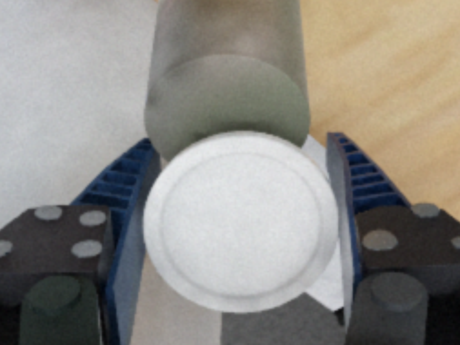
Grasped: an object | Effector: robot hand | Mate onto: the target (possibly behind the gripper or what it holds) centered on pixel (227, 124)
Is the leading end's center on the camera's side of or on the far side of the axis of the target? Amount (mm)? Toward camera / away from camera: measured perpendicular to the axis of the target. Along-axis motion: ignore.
Far side, 10.1 mm

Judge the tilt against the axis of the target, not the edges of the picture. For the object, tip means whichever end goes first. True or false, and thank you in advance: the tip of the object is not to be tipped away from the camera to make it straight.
True

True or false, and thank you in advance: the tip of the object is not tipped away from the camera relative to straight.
False

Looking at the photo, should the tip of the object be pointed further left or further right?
It should be pointed further left.
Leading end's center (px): (242, 219)
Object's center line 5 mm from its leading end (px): (241, 230)
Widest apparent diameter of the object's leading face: 190 px
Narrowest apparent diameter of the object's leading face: 171 px
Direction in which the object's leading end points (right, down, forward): [-0.02, -0.37, 0.93]

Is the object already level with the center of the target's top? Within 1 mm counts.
No
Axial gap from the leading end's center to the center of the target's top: 20.8 mm
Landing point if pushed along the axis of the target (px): (241, 156)
